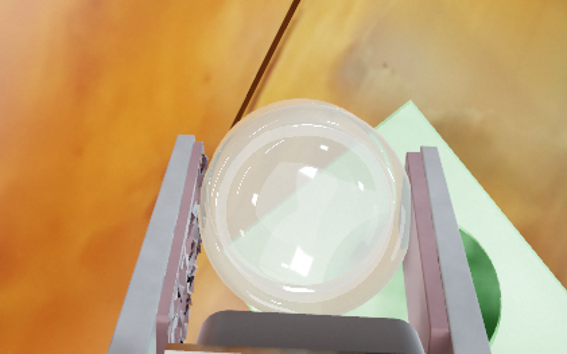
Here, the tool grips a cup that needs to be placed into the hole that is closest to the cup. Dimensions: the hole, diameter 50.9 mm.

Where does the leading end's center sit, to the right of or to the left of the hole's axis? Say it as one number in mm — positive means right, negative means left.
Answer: -24.6
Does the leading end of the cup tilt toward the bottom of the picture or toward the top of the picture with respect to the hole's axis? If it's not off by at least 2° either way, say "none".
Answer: up
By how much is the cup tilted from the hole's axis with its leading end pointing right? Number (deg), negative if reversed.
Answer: -11
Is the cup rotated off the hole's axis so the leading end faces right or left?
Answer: left
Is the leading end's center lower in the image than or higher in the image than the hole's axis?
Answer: higher
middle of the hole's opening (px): (409, 300)
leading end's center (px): (300, 194)
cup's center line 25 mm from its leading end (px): (302, 199)
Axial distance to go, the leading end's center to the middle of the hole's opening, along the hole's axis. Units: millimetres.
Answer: Can't tell exactly when looking along the axis: about 25 to 55 mm. A side view would help.
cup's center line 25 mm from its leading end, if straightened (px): (281, 185)
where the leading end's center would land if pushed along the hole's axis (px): (323, 204)
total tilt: 14°
